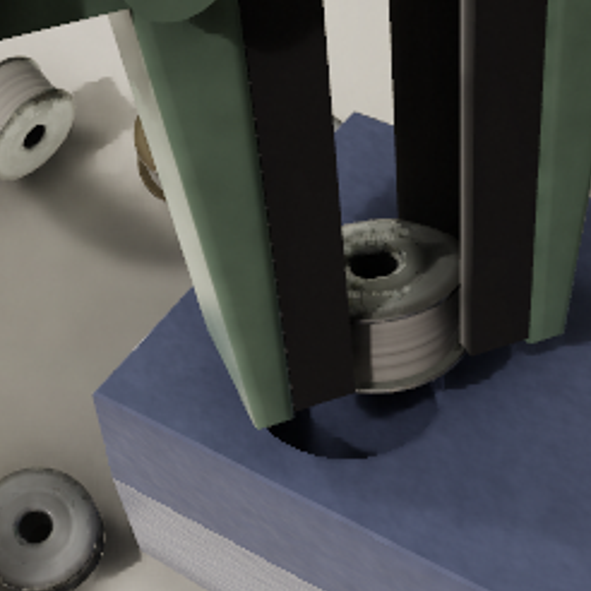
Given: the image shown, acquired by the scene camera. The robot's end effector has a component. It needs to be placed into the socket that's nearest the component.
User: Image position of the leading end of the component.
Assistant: (382, 342)
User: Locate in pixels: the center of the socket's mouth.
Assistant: (344, 378)
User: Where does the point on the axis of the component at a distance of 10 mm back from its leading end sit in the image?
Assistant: (375, 275)
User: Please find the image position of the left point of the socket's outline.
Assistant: (246, 374)
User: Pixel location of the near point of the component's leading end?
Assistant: (377, 398)
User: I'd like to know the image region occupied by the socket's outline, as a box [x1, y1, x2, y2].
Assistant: [245, 306, 443, 459]
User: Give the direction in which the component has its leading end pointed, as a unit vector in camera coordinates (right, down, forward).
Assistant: [0.14, 0.77, 0.63]
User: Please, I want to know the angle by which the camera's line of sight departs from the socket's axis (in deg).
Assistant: 40°
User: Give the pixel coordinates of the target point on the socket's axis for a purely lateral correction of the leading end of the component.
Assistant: (345, 355)
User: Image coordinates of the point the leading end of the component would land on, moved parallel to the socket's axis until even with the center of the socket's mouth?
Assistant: (380, 366)
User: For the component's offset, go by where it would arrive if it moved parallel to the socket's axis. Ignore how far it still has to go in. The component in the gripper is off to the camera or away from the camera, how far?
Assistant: Away from the camera, 2.3 mm.
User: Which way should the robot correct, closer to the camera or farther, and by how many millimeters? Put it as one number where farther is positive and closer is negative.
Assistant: -2.3 mm
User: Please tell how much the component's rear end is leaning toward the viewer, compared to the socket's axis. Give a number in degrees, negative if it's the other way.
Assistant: -12
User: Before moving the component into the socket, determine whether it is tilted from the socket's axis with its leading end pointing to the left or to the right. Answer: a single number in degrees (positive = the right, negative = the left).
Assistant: 8
